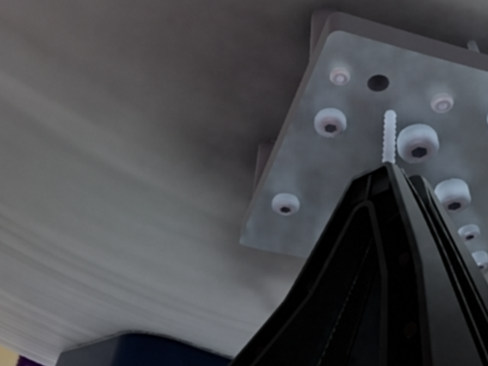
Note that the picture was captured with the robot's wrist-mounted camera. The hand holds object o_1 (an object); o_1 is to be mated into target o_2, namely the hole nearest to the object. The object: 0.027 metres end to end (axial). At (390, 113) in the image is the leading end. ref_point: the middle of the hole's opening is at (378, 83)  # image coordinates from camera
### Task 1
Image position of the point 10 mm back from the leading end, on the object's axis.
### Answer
(389, 141)
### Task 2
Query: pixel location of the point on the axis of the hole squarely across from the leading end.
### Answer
(379, 95)
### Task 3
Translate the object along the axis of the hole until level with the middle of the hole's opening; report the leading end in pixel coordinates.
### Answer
(388, 100)
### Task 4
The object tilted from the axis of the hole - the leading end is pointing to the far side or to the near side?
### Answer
Near side
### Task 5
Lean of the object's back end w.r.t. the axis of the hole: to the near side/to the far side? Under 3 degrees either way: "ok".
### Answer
Far side
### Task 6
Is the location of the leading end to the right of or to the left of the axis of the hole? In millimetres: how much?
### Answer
2.2 mm right
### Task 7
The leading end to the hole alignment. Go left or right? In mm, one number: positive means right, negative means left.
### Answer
-2.2
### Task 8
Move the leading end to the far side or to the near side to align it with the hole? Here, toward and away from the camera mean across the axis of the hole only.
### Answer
Near side
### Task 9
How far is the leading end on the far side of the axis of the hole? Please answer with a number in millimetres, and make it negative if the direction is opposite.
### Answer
+7.2
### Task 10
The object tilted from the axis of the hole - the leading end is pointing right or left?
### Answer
Right
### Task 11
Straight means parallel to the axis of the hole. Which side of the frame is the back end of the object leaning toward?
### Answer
Left
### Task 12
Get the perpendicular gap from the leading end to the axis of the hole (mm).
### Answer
7.5
